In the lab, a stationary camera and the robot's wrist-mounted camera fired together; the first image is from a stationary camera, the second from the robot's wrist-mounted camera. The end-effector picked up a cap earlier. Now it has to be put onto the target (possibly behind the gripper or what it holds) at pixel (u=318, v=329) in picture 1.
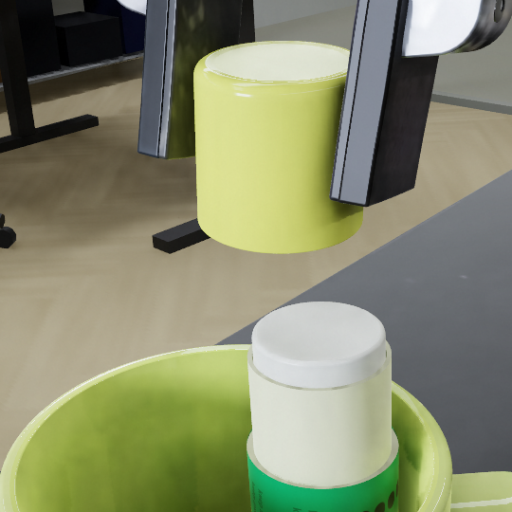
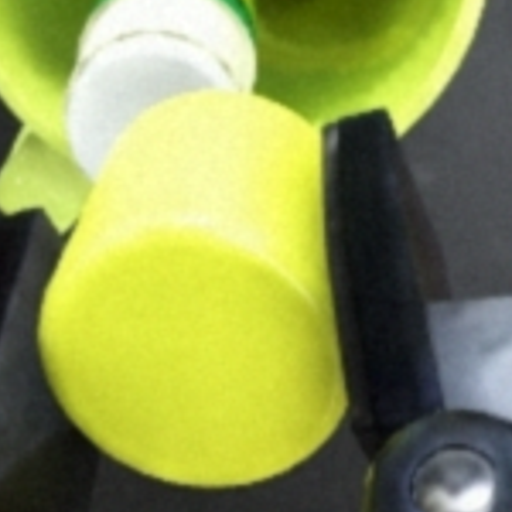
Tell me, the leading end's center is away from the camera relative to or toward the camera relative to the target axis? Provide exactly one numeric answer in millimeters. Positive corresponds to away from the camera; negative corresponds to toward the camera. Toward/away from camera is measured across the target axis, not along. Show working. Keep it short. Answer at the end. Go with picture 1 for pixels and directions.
Picture 1: leading end at [279, 217], target at [318, 329]
Picture 2: leading end at [223, 205], target at [151, 131]
Let g be the gap along the axis, d the offset away from picture 1's camera, and s the offset to the right in picture 1
s ≈ -6.3 mm
In picture 1 it looks 21.1 mm out along the axis: 0.88 g + 0.47 d + 0.01 s = 21.1
In picture 2 it looks 10.6 mm across the axis (right is positive): 0.9 d - 0.44 s = 10.6
Solving: g = 19.4 mm, d = 8.7 mm
Answer: 8.7

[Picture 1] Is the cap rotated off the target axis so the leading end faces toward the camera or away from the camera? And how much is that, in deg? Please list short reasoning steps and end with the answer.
If it were straight, the cap would be seen about 69° from end-on
It's seen about 65° from end-on
Its tail end leans 69 - 65 = 4° toward the camera, so its leading end points away from the camera
Answer: 4° away

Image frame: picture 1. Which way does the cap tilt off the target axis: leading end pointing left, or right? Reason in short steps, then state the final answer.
Leading end at [279, 217]
20 mm back along its center line: [280, 114]
If it were straight, that would be at [275, 112]
The difference has a component of 5.7 px right
At about 5.65 px/mm, that's 5.7 / 5.65 = 1.0 mm
Its tail end leans asin(1.0 / 20) = 3° that way, so its leading end points left
Answer: left
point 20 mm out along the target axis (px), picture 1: [315, 229]
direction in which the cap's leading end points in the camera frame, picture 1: [0.03, 0.88, 0.47]
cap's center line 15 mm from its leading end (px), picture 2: [209, 276]
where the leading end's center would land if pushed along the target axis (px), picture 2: [227, 136]
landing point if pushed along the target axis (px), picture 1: [284, 309]
